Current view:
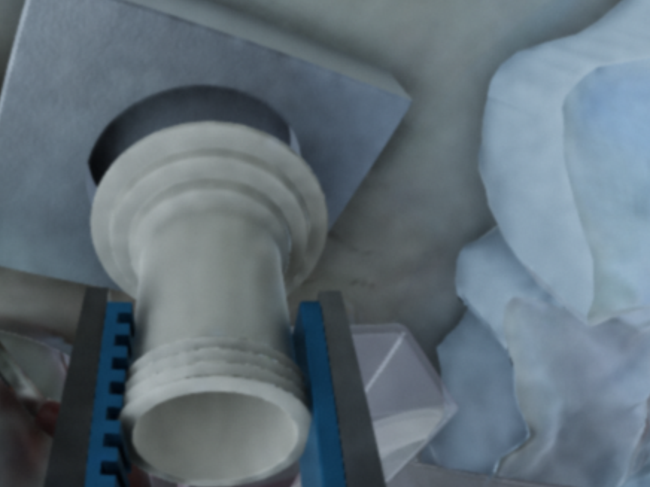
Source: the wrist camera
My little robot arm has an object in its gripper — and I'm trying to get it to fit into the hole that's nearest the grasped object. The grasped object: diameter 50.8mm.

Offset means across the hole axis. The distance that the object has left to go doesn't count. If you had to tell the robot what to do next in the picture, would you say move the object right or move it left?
I'd say move it left.
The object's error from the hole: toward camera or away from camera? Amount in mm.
Toward camera, 5.0 mm.
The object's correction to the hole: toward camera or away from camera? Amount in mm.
Away from camera, 5.0 mm.
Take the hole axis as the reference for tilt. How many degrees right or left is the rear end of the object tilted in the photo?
6° left.
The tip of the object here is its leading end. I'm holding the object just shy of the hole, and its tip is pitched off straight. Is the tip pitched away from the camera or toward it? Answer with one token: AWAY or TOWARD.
AWAY
